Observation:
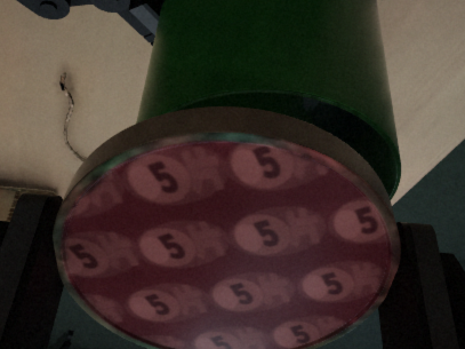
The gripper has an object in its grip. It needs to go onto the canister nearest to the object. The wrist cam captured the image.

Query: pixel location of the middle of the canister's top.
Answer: (265, 184)
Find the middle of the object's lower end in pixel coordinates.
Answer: (230, 242)
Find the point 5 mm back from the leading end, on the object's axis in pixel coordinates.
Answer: (229, 259)
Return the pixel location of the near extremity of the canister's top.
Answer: (272, 90)
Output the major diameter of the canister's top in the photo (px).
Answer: 274
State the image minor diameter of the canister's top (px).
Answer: 156
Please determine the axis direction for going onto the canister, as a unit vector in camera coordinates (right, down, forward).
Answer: [0.01, -0.81, 0.58]
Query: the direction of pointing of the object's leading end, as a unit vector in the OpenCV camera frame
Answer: [-0.01, -0.64, 0.77]
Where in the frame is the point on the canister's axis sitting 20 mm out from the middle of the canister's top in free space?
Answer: (263, 258)
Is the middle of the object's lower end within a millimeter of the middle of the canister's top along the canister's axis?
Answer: no
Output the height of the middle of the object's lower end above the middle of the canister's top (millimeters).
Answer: 19.1
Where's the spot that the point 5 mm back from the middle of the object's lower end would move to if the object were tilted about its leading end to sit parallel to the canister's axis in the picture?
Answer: (229, 263)
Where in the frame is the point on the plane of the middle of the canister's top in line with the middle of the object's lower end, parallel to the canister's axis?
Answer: (234, 170)
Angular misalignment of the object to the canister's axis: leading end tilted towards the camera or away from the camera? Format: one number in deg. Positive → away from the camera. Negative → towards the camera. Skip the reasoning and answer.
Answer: 14.8
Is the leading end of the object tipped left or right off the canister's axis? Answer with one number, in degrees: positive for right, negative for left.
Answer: -0.6
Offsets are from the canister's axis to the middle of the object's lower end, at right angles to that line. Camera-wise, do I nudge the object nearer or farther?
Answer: farther
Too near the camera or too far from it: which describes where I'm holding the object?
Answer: Too near the camera.
